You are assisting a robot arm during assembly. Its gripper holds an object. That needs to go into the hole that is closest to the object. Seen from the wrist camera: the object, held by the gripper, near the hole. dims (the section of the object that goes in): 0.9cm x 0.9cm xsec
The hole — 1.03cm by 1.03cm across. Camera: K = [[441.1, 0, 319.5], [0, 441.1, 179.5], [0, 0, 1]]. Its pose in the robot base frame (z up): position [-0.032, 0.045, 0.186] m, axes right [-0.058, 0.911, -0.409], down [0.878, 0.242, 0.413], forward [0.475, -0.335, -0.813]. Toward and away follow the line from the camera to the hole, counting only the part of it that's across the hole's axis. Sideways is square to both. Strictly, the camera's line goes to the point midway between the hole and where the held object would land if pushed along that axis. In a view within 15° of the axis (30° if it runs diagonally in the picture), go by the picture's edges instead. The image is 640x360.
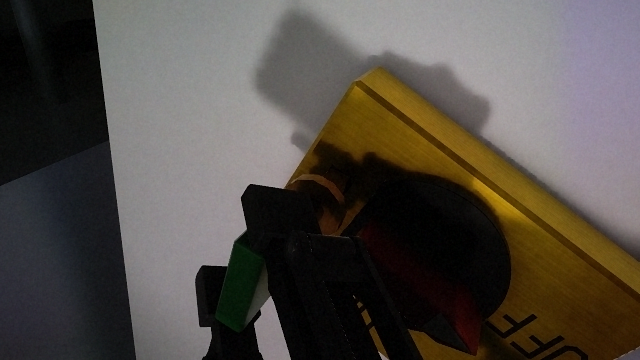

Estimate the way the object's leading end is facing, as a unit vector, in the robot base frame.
[0.00, 0.00, -1.00]
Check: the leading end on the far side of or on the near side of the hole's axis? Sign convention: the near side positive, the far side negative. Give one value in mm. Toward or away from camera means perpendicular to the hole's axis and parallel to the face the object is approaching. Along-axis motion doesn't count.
3.2
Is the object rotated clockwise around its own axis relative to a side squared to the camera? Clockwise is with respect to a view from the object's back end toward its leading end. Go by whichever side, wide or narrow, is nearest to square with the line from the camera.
no
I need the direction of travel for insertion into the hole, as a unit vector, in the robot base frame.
[0.00, 0.00, -1.00]
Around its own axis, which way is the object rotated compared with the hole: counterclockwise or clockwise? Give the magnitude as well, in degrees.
counterclockwise, 13 degrees
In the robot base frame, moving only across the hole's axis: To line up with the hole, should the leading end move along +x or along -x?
+x
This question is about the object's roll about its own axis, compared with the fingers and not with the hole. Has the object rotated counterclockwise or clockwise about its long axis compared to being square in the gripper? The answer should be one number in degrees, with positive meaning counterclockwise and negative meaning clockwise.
13
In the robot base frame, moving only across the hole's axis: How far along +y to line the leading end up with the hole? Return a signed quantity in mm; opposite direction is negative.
-1.5
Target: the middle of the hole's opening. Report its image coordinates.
(336, 182)
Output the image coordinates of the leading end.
(338, 179)
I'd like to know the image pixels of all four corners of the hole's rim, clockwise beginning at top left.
(332, 166), (352, 181), (340, 198), (320, 182)
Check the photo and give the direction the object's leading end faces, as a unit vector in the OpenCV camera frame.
[0.41, -0.41, 0.81]
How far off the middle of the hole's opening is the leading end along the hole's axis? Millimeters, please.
1.8 mm
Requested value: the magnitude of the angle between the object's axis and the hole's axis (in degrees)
0 degrees
